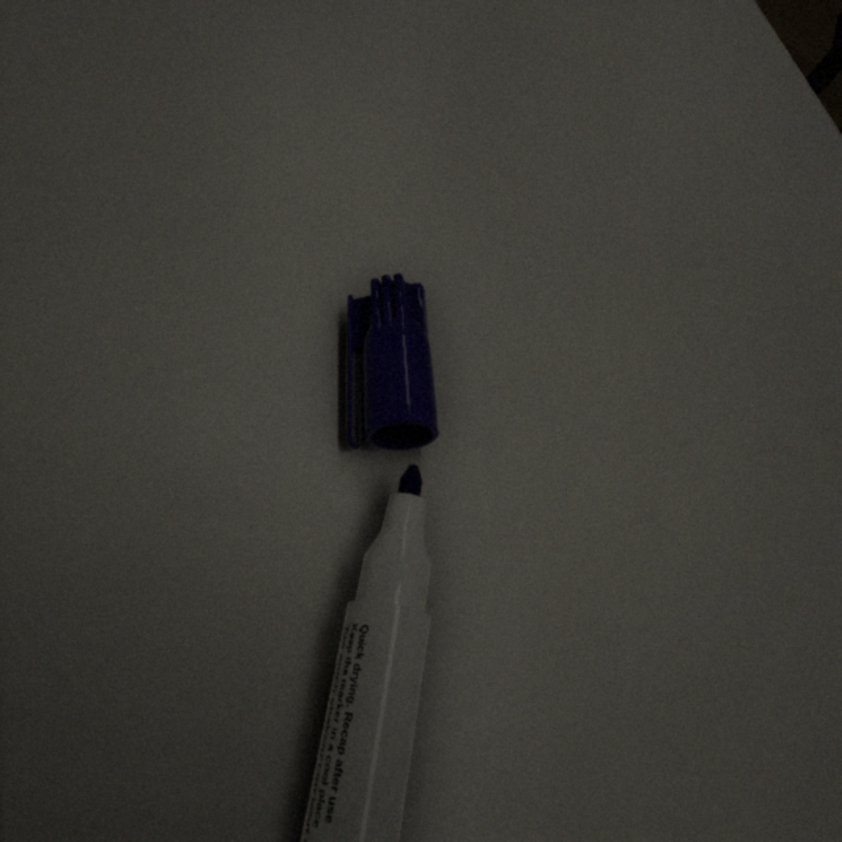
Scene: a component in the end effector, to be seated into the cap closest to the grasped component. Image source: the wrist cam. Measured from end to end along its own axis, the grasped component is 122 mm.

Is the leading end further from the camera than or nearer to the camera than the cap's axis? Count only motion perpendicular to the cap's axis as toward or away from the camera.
nearer
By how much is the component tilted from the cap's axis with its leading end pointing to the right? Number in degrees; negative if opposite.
12
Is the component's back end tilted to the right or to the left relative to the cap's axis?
left
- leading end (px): (414, 464)
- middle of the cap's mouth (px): (402, 436)
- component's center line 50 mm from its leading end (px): (366, 745)
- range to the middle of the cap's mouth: 13.1 cm
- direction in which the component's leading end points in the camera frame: [0.15, -0.88, 0.45]
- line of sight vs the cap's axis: 66°
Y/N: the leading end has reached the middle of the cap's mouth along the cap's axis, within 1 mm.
no
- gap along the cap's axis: 9 mm
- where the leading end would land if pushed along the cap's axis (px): (411, 425)
